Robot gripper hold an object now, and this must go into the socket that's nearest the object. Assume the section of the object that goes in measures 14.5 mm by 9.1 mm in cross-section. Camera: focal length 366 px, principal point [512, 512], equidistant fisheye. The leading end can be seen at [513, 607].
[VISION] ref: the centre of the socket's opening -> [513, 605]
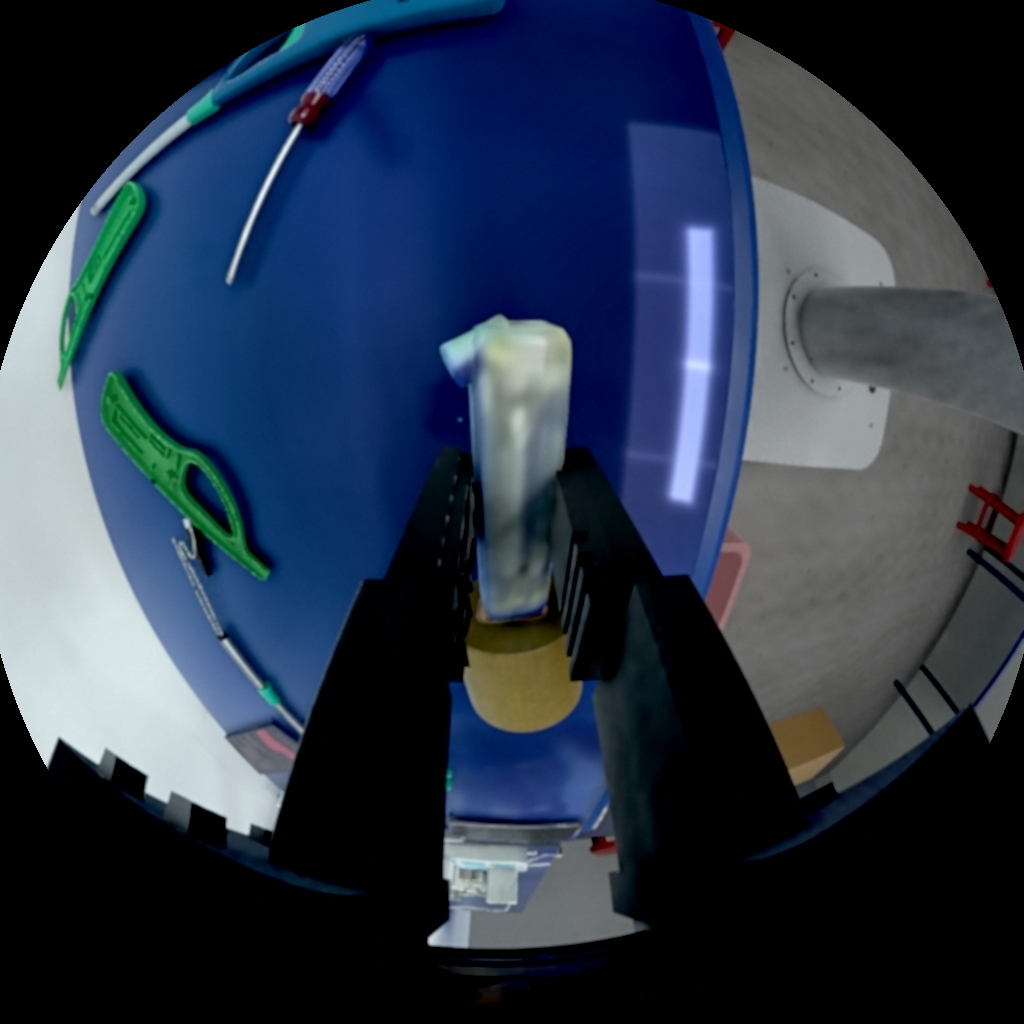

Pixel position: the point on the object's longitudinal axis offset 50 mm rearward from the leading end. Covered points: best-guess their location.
[516, 396]
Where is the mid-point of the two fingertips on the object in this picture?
[514, 485]
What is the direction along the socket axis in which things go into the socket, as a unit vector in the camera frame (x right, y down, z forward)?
[0.12, 0.90, 0.41]
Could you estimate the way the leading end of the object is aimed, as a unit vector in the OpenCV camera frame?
[-0.01, 0.80, 0.59]
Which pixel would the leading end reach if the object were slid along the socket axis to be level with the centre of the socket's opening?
[514, 612]
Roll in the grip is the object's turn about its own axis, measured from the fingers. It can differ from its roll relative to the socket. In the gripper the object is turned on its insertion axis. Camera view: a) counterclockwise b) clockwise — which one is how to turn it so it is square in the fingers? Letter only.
b
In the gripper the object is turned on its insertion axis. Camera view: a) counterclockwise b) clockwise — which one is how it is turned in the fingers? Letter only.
a
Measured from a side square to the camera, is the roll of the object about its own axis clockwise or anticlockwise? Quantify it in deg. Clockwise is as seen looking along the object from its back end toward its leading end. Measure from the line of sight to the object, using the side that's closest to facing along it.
anticlockwise, 13 degrees
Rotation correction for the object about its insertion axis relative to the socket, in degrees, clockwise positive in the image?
+12
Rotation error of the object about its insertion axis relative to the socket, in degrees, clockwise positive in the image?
-12
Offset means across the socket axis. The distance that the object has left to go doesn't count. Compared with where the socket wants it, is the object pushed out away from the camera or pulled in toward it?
Pulled in
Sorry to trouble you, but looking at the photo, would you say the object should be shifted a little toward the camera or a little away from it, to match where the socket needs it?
away
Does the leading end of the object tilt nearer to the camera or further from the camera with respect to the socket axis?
further
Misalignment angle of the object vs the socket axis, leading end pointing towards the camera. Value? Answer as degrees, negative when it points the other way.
-13
